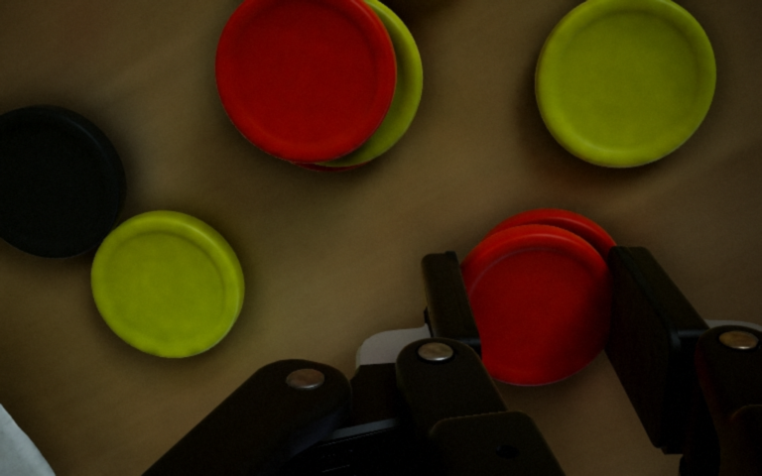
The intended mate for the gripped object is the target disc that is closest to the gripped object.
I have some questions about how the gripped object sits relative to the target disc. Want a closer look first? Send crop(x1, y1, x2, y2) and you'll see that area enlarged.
crop(360, 70, 750, 460)
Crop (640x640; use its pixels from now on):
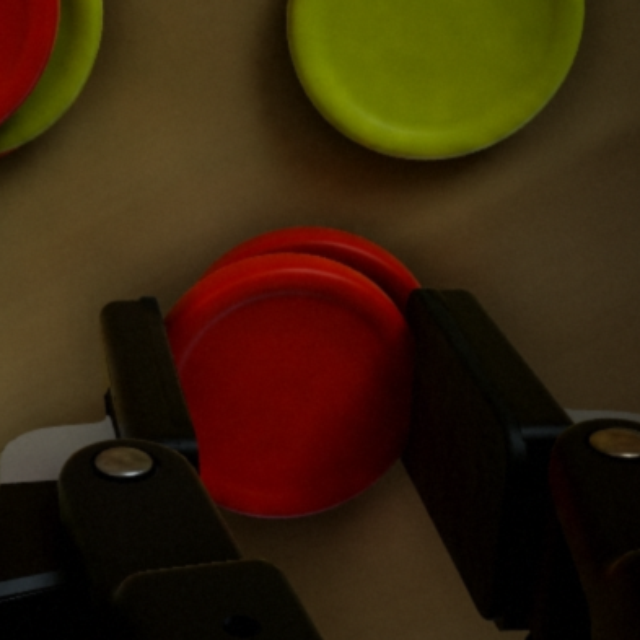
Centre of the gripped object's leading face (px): [277, 378]
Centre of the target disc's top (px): [307, 365]
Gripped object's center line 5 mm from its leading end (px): [285, 396]
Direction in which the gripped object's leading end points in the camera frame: [-0.01, -0.34, 0.94]
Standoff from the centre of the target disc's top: 4.2 mm

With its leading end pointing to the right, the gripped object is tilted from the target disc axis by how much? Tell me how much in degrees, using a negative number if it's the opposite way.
-7

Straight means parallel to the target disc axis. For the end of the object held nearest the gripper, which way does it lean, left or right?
right

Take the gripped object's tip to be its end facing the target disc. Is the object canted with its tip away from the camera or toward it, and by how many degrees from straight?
Tip toward the camera, 2°

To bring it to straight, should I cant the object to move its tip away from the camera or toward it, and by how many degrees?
Tip away from the camera, 2°
